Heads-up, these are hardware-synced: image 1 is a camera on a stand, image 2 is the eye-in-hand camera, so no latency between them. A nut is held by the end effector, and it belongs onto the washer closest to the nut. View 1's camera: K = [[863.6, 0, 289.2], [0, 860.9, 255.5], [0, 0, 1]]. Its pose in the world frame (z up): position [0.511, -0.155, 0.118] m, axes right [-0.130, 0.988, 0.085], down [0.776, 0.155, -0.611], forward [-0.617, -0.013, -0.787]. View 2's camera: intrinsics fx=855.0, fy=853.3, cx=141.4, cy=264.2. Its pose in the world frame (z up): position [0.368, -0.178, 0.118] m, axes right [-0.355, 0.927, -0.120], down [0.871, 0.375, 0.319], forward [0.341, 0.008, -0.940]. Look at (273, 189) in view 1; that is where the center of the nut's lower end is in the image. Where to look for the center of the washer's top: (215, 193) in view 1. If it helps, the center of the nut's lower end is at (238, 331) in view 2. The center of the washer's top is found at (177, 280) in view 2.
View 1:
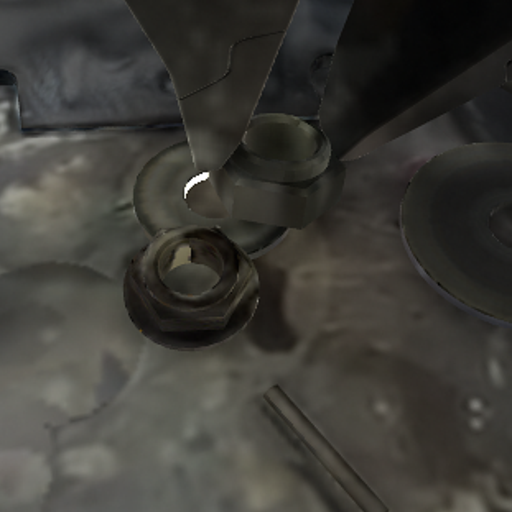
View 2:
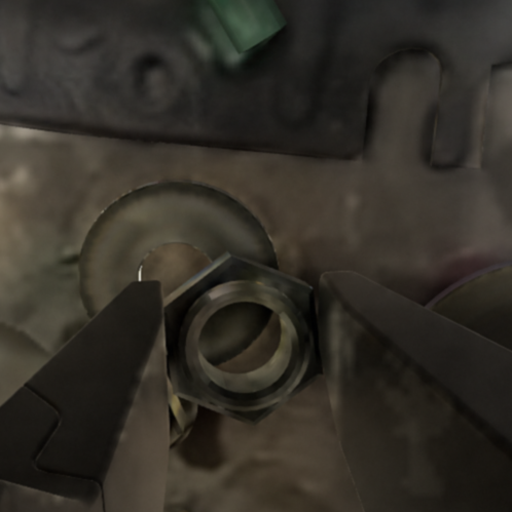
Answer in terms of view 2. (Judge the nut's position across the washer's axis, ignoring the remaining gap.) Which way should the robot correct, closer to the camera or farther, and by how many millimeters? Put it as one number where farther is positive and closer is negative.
-4.3 mm
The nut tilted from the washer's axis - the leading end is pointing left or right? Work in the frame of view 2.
left
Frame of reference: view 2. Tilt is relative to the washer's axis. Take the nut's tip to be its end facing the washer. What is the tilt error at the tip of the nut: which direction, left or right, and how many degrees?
Left, 4°
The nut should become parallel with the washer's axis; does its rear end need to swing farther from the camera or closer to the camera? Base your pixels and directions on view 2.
farther
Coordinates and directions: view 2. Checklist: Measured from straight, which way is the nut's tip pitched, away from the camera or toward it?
The tip is pitched 12° away from the camera.
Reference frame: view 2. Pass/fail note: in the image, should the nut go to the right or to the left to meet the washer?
To the left
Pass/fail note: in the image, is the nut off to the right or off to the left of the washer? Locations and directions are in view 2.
Off to the right
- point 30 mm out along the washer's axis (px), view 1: (219, 60)
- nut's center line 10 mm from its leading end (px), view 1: (280, 139)
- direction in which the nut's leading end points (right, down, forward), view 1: [-0.13, 0.76, 0.64]
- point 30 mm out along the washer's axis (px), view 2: (155, 371)
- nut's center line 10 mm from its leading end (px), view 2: (244, 348)
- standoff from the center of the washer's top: 5.3 mm
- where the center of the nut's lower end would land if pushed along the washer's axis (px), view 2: (238, 317)
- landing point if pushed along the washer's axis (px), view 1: (271, 209)
